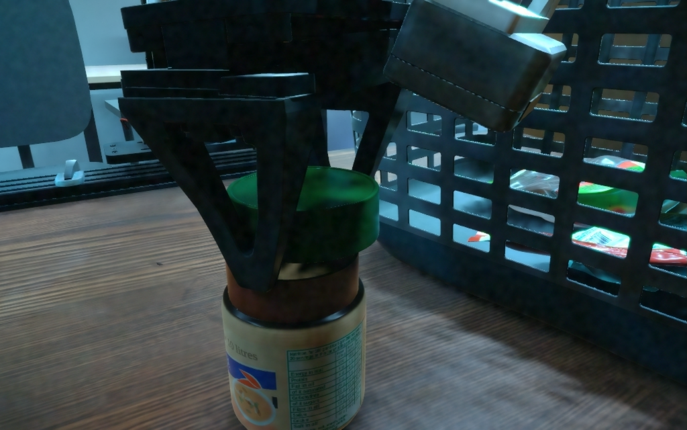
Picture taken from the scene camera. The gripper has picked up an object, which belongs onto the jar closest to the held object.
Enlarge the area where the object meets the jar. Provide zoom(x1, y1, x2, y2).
zoom(130, 100, 400, 370)
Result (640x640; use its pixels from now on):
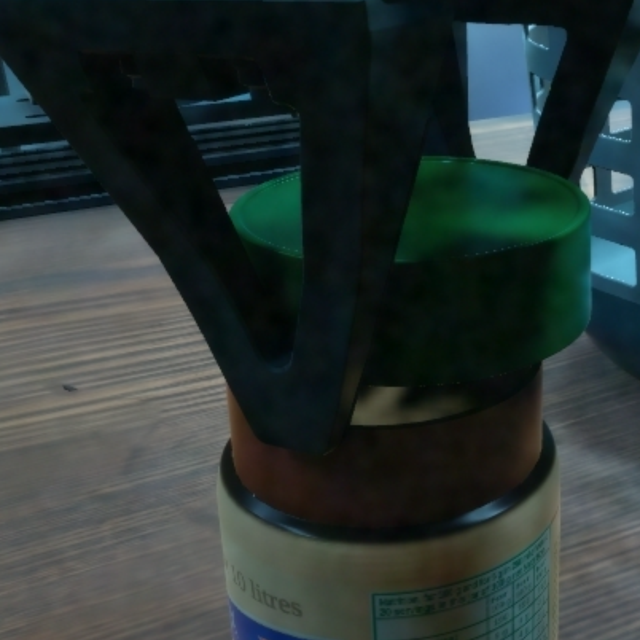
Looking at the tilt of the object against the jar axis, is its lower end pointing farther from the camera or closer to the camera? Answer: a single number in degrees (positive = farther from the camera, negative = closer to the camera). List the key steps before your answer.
If it were straight, the object would be seen about 67° from end-on
It's seen about 67° from end-on
Its back end leans 67 - 67 = 0°
=> 0
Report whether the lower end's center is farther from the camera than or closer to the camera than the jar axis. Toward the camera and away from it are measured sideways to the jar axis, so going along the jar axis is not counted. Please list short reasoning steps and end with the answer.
Lower end at (415, 308), jar at (386, 351)
Gap along the axis ≈ 7.4 mm
Pushed straight on, it lands at (416, 344)
Its miss has a component of 6.0 px farther from the camera
Scale that way ≈ 2.26 px/mm
Offset = 6.0 / 2.26 = 2.7 mm
=> farther
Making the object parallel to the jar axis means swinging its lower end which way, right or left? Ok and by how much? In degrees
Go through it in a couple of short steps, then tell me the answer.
Lower end at (415, 308)
20 mm back along its center line: (411, 206)
If it were straight, that would be at (411, 207)
The difference has a component of 0.2 px left
At about 5.54 px/mm, that's 0.2 / 5.54 = 0.0 mm
Its back end leans asin(0.0 / 20) = 0° that way
=> 0°
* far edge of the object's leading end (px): (411, 250)
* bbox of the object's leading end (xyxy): [236, 249, 591, 387]
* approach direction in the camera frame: [0.00, 0.93, 0.37]
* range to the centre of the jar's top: 21.2 cm
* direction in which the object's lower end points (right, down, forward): [0.01, 0.93, 0.36]
